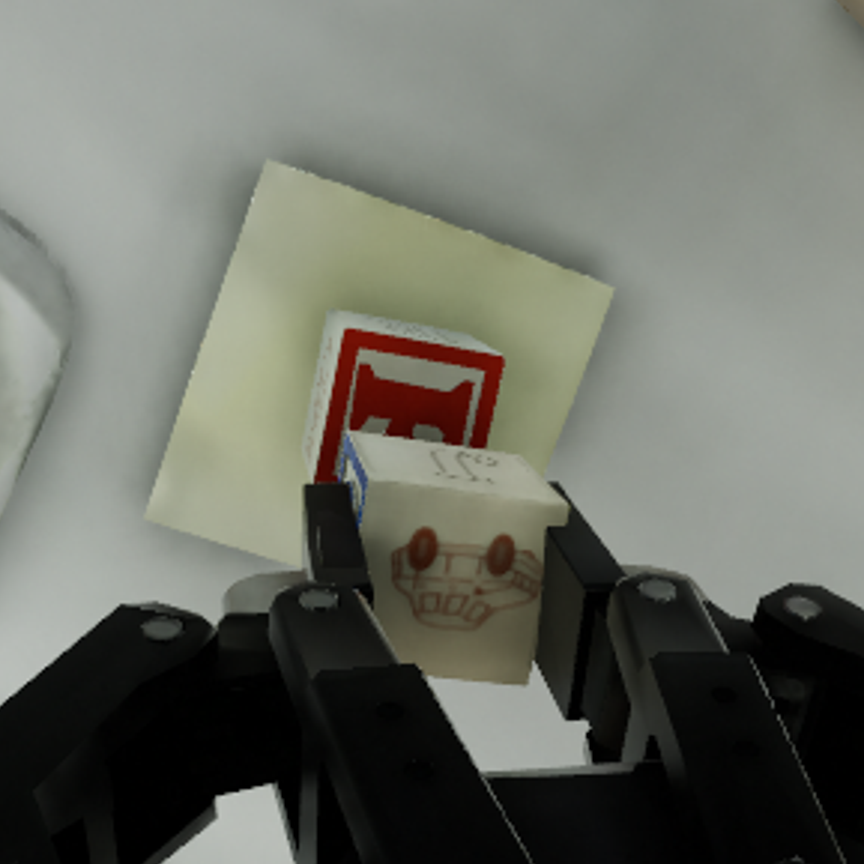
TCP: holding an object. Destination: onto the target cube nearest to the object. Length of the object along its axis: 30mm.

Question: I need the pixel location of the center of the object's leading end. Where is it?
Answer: [418, 523]

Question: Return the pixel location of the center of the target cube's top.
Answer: [409, 423]

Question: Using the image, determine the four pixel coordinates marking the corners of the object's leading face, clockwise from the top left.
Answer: [346, 429], [518, 453], [484, 612], [319, 592]

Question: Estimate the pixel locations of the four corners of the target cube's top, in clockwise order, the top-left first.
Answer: [343, 324], [507, 355], [471, 517], [311, 491]

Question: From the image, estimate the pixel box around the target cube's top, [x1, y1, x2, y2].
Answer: [311, 324, 507, 517]

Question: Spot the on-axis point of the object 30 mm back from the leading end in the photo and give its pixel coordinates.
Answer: [452, 584]

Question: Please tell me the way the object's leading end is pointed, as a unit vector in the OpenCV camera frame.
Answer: [-0.01, -0.25, 0.97]

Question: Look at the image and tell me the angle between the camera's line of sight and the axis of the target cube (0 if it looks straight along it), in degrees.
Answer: 15 degrees

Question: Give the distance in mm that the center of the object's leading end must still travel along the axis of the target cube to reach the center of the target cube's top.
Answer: Unclear when looking along the axis: roughly 2 to 22 mm. A side view would settle it.

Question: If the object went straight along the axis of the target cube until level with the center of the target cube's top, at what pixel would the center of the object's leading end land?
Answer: [410, 512]

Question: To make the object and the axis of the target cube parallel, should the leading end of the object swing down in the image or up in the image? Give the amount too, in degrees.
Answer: Down, 1 degree

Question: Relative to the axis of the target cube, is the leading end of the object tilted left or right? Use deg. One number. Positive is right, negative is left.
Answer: 1

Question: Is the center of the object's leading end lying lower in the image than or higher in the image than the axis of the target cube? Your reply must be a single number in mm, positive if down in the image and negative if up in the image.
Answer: 16

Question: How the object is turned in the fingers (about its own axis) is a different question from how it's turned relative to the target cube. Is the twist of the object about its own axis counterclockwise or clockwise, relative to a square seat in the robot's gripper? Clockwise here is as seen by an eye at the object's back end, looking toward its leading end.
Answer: Clockwise

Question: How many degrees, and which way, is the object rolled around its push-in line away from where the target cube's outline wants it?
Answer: 2° counterclockwise.

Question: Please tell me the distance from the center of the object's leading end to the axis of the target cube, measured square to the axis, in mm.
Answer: 16 mm
